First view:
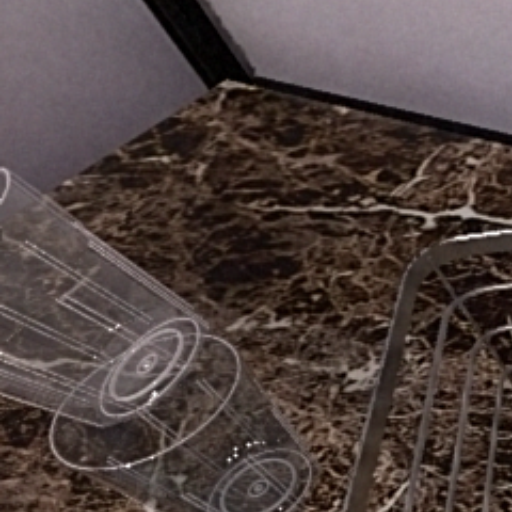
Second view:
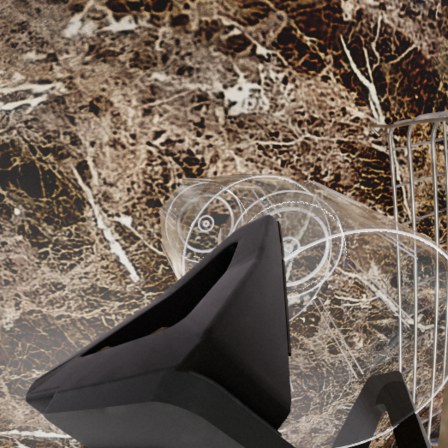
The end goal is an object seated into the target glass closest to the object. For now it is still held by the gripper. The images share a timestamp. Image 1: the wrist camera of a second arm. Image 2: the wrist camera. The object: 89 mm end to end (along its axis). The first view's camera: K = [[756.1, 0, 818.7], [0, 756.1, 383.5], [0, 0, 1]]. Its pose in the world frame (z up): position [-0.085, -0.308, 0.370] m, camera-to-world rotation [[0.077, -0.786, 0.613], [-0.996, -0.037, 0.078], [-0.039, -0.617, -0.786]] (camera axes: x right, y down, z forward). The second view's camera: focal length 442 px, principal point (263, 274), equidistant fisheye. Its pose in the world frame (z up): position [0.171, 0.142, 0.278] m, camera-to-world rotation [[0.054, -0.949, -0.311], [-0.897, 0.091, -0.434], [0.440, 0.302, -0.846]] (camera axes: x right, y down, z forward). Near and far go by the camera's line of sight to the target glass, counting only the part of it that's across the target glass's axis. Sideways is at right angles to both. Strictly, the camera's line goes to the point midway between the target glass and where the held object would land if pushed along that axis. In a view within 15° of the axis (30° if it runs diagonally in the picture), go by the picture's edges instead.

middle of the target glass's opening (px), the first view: (147, 397)
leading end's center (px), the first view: (151, 366)
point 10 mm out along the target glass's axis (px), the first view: (132, 384)
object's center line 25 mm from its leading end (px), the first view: (94, 337)
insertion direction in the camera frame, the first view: [0.04, 0.62, 0.79]
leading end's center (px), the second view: (287, 246)
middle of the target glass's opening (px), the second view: (262, 258)
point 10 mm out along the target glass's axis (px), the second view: (271, 264)
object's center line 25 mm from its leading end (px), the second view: (301, 268)
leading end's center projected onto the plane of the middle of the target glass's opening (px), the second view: (274, 239)
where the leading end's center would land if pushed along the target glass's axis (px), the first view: (170, 383)
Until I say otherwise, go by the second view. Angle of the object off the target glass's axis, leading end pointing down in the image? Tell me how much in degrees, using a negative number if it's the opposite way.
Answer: -14
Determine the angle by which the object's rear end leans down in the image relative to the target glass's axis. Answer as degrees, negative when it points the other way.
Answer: 14
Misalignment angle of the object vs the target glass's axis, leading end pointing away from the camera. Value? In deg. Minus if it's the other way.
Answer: 10
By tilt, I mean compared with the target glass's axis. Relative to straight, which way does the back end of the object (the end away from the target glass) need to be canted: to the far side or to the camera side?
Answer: Far side
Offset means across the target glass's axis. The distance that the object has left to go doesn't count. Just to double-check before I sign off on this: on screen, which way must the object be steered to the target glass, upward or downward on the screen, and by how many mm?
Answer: Downward, 10.9 mm
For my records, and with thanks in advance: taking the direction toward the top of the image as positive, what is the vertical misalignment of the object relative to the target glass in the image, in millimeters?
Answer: +10.9 mm
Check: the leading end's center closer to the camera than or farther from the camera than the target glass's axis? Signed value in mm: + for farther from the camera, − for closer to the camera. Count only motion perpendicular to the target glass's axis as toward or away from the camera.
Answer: 0.8
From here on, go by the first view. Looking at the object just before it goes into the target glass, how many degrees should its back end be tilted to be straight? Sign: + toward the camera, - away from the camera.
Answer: +10°
